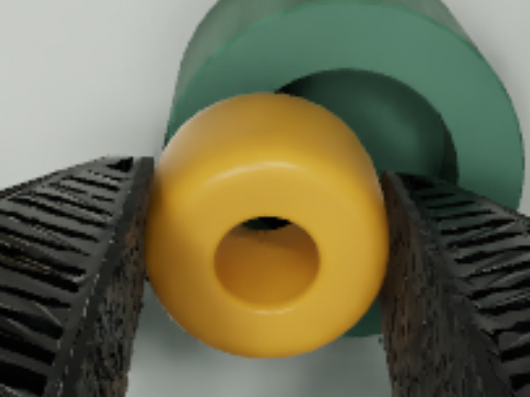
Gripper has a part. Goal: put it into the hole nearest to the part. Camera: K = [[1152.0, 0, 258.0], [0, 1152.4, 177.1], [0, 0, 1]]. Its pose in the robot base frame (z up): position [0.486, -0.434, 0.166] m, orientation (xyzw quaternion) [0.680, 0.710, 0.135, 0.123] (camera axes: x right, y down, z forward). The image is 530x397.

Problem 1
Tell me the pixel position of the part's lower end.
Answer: [264, 187]
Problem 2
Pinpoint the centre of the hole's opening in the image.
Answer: [343, 180]
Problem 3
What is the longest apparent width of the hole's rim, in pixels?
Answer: 231 px
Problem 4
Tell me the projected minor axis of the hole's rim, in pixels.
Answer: 213 px
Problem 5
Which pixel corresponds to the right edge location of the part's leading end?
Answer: [370, 174]
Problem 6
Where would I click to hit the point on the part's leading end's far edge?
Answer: [277, 278]
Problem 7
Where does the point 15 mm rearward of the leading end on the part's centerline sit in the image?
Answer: [266, 247]
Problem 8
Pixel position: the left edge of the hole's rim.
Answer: [228, 194]
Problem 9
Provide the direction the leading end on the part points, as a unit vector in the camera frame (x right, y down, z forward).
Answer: [-0.01, -0.44, 0.90]
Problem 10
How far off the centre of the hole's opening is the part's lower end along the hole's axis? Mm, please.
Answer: 1.3 mm
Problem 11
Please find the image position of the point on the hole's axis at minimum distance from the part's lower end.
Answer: [344, 183]
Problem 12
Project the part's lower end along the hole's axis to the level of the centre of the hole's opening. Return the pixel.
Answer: [264, 184]
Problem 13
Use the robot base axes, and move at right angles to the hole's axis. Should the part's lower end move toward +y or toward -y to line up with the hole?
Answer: +y
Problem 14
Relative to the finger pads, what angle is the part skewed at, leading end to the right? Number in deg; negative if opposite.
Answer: 0
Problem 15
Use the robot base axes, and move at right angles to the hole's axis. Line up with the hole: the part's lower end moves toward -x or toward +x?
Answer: -x
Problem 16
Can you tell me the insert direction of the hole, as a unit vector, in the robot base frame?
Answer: [0.00, 0.00, -1.00]
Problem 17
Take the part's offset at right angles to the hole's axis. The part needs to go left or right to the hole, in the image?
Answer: Right
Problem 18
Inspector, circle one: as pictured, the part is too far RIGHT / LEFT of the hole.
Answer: Left
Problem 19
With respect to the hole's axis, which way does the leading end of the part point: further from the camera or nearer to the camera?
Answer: Nearer
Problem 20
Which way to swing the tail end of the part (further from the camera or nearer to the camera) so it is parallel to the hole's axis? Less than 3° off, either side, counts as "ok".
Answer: Nearer
